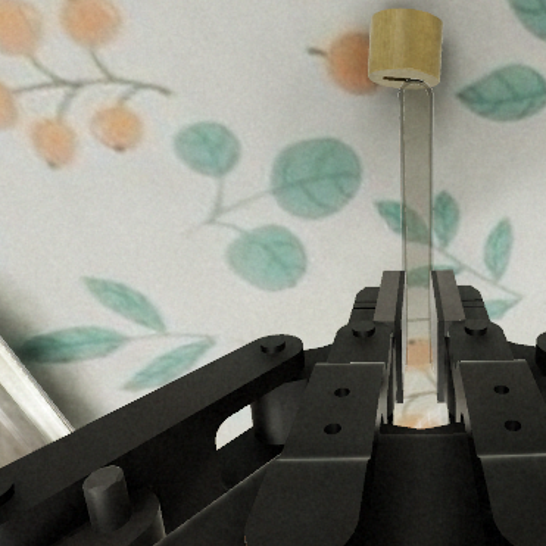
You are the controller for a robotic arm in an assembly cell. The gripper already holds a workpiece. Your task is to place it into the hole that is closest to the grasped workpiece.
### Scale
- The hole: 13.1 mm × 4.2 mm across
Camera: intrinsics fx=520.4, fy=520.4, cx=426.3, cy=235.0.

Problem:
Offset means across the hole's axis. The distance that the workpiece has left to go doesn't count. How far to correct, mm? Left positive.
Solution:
3.7 mm
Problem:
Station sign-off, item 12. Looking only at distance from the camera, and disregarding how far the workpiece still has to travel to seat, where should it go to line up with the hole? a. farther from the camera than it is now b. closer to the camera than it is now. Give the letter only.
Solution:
a
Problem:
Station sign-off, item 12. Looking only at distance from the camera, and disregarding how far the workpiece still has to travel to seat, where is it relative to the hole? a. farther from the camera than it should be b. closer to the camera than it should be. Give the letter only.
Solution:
b
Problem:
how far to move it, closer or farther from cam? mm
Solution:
farther, 4.3 mm
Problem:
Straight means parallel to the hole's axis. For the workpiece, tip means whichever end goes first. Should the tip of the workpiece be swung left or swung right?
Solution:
It should be swung right.
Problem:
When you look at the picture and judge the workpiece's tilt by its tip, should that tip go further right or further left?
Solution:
The tip should go further right.
